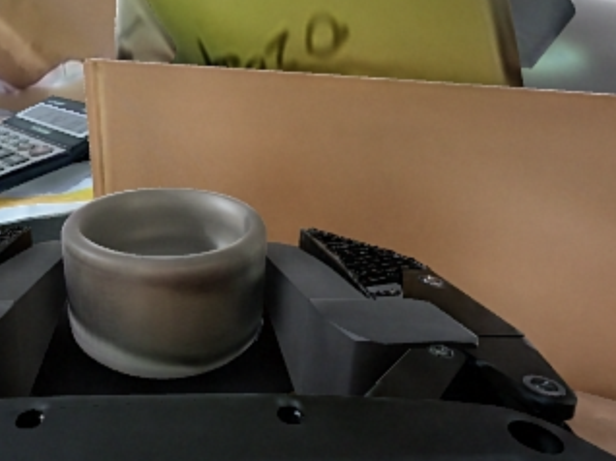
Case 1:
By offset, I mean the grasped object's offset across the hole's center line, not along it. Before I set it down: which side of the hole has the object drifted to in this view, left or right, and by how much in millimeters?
Left, 1.0 millimeters
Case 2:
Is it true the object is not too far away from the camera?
Yes
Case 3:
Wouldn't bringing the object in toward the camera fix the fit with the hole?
No
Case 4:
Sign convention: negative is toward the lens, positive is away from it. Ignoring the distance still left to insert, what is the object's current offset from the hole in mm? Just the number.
-4.9
